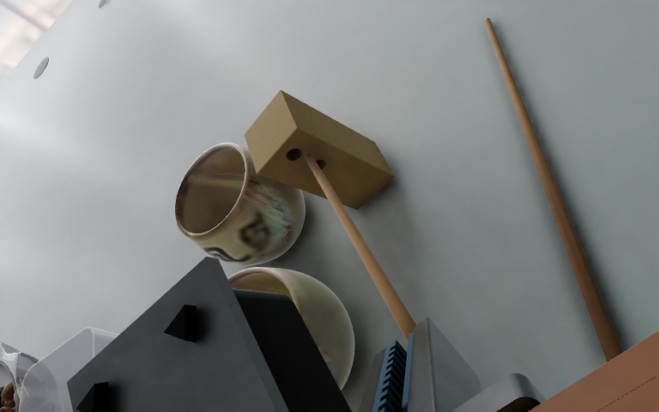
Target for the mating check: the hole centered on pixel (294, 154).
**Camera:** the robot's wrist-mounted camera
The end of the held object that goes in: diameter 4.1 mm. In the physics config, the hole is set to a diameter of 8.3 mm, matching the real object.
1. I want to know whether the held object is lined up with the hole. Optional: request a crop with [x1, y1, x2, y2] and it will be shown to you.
[270, 120, 370, 220]
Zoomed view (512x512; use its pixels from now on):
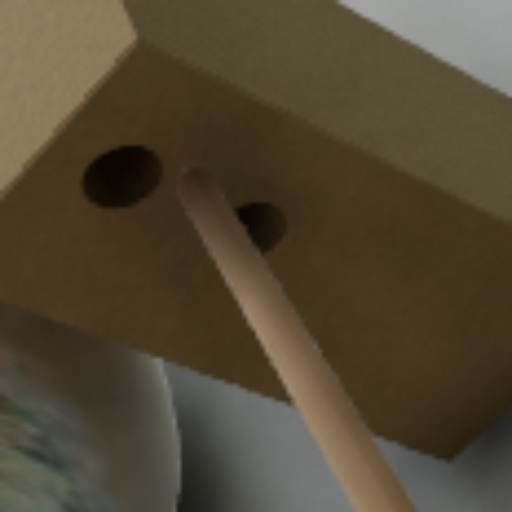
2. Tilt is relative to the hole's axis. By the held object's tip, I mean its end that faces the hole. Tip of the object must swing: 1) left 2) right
2
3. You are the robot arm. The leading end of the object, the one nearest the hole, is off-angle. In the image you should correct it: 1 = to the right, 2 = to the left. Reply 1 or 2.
1
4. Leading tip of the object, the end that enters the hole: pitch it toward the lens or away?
Toward the lens
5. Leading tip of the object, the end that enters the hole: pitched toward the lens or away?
Away
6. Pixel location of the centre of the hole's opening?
[122, 177]
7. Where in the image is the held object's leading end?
[189, 175]
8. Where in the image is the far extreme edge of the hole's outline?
[134, 204]
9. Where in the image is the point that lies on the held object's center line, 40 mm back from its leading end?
[342, 436]
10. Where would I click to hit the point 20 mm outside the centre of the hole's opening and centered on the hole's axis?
[181, 321]
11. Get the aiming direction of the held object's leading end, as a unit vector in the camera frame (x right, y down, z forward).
[-0.37, -0.65, 0.67]
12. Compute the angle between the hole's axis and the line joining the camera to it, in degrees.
46°
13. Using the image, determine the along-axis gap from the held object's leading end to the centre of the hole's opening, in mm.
2 mm
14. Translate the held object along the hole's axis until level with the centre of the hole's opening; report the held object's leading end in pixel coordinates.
[182, 160]
